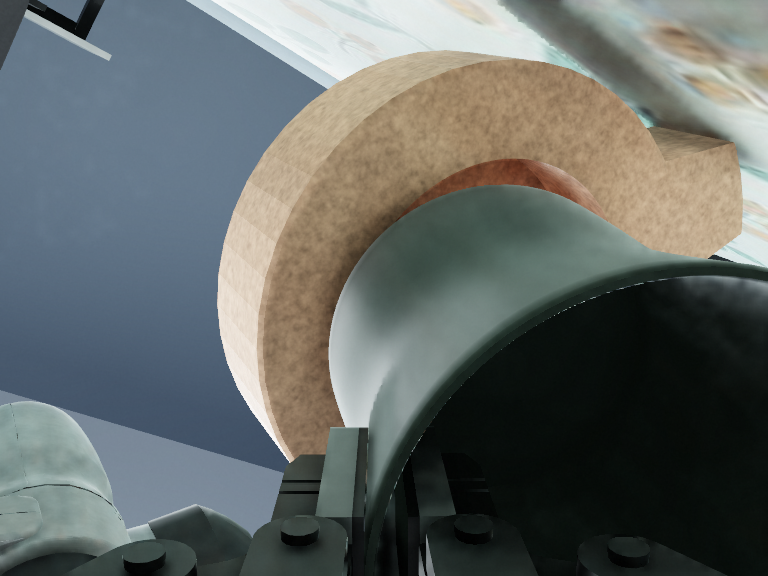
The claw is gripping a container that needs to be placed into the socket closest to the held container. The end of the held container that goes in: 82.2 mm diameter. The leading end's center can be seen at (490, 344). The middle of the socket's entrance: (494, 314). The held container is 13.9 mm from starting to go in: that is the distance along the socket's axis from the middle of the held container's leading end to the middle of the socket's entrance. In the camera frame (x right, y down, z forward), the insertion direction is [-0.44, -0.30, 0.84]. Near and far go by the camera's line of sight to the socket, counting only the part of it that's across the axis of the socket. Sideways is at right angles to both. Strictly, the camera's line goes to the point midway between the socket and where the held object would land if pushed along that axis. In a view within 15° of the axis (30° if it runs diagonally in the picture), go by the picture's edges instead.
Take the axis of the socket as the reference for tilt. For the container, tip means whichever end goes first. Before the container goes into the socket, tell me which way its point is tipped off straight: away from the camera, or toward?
Away
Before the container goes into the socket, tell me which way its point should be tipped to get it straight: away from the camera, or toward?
Toward
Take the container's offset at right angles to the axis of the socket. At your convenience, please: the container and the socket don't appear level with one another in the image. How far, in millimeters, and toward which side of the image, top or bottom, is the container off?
Toward the bottom, 7.3 mm
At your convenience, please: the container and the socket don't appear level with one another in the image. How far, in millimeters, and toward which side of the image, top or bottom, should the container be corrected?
Toward the top, 7.3 mm
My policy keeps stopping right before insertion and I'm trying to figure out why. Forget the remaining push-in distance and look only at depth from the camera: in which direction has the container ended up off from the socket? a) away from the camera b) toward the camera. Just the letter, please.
b
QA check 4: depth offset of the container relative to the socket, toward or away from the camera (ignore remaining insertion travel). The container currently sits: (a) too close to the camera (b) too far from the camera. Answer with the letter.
a
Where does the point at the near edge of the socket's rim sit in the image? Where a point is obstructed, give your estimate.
(380, 241)
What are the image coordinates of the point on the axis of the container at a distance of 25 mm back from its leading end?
(520, 381)
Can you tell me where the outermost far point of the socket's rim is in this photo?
(588, 374)
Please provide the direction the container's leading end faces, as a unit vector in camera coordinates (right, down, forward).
[-0.15, -0.27, 0.95]
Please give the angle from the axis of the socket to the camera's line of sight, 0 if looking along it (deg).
40
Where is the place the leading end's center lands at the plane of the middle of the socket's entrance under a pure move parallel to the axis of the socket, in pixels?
(461, 326)
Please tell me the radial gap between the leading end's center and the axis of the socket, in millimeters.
10.5
